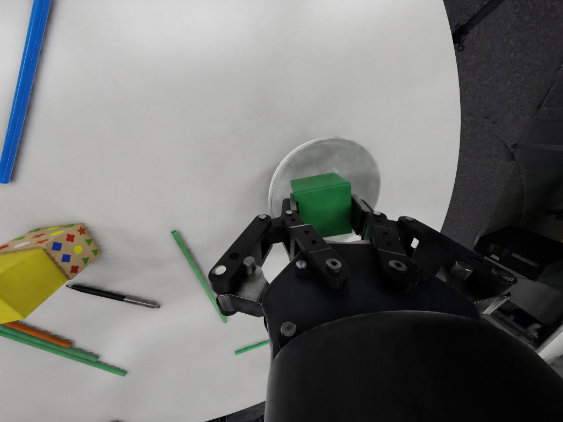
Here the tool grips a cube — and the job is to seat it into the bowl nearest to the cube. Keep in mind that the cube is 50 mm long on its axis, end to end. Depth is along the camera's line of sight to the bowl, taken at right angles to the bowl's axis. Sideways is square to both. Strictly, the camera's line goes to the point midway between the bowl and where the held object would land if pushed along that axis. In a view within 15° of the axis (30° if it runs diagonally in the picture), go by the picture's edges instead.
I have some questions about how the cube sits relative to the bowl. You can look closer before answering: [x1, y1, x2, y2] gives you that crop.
[170, 20, 460, 310]
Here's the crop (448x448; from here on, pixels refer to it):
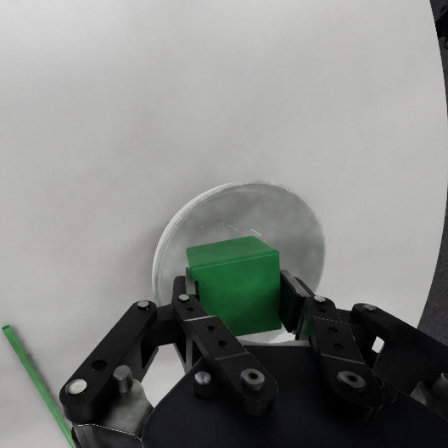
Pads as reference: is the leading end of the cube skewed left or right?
left
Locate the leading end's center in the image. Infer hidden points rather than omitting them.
(223, 273)
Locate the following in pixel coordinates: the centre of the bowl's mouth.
(243, 280)
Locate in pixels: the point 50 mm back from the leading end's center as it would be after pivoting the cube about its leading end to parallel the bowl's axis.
(257, 303)
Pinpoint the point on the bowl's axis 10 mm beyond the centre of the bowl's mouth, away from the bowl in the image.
(249, 285)
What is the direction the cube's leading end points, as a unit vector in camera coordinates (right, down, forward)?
[0.01, -0.38, 0.92]
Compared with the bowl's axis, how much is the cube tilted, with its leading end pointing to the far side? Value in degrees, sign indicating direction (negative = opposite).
12.5
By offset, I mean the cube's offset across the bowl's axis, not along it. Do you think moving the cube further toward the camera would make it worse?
Yes
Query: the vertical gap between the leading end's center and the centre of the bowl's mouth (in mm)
12.0 mm
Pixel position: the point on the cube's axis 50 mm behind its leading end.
(238, 300)
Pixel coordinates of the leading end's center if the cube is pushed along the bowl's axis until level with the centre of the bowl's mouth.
(217, 268)
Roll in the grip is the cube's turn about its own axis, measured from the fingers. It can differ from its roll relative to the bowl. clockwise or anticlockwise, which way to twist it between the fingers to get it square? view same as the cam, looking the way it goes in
clockwise
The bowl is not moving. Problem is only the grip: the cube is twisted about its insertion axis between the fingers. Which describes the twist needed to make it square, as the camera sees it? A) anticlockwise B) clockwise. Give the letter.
B
